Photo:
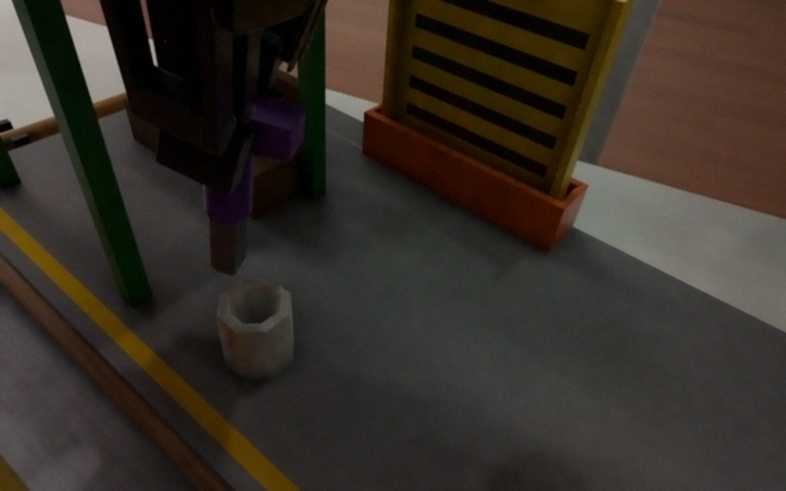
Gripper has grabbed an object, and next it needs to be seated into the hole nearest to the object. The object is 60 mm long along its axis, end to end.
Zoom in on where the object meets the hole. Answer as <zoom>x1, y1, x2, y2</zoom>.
<zoom>160, 190, 320, 350</zoom>
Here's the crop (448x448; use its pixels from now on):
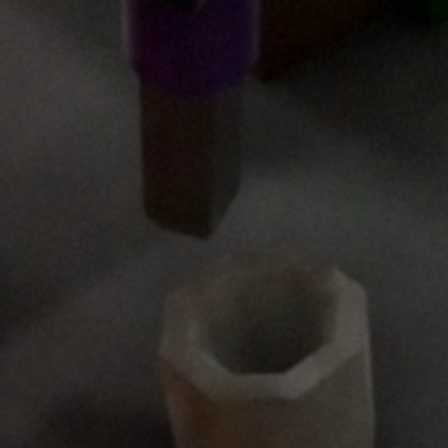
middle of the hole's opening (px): (264, 320)
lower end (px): (193, 218)
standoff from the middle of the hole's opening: 8 mm
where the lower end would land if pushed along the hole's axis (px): (201, 267)
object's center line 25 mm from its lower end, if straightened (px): (163, 40)
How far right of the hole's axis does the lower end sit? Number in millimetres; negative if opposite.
-6
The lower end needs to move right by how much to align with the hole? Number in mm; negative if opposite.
6
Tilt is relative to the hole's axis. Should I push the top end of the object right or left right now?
Left
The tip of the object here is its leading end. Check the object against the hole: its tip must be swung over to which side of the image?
Right
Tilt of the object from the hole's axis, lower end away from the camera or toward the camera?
away
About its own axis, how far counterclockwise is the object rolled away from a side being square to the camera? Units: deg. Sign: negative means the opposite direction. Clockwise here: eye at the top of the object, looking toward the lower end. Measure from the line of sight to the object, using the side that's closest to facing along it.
-23
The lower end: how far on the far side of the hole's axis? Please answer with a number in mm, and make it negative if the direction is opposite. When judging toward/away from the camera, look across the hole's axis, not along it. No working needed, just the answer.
10
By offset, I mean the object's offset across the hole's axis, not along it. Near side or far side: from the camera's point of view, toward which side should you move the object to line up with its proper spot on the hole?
Near side
